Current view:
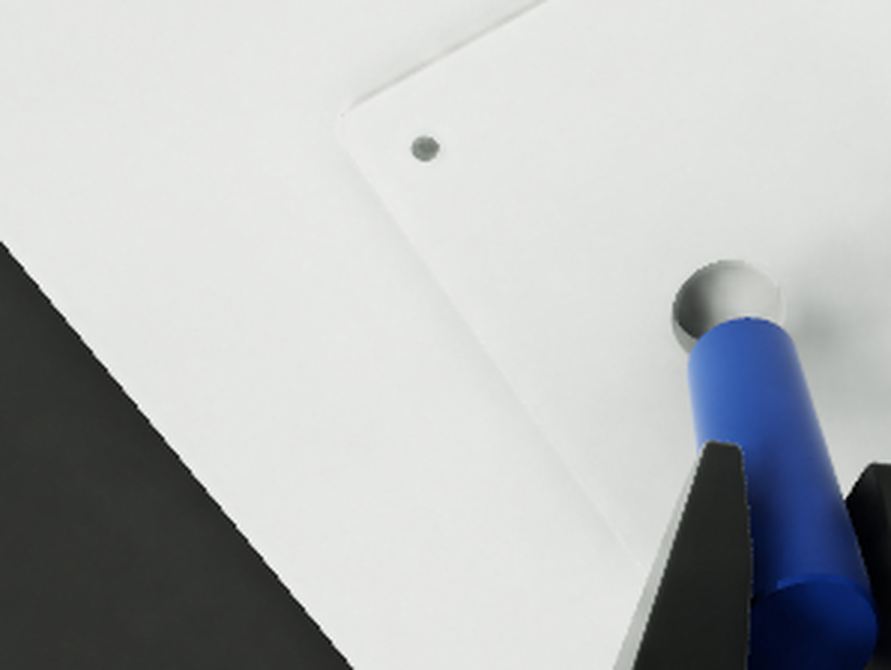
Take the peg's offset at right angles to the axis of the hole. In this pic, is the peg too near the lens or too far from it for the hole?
Too far

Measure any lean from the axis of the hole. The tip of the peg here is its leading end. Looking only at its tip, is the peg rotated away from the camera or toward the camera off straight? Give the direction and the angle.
Toward the camera, 6°
